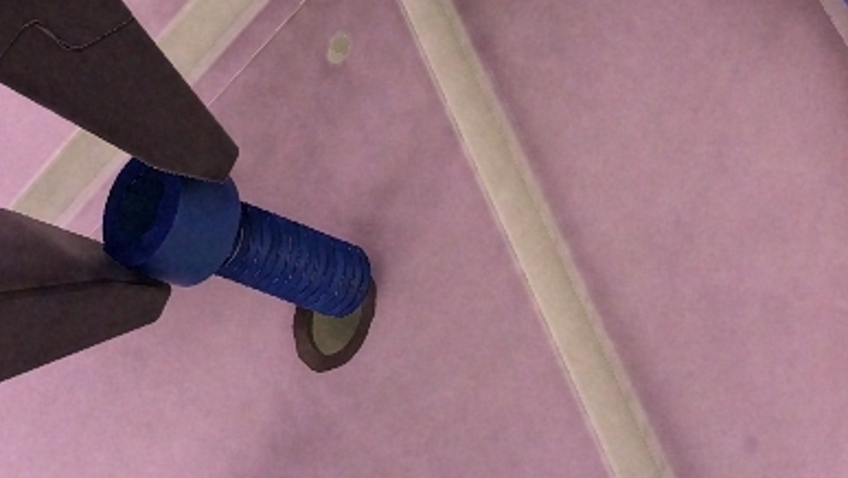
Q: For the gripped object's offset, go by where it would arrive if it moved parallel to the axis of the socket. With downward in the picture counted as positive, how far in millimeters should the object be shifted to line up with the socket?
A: +3.8 mm
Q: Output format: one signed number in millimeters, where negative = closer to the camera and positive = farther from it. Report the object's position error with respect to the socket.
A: -1.2
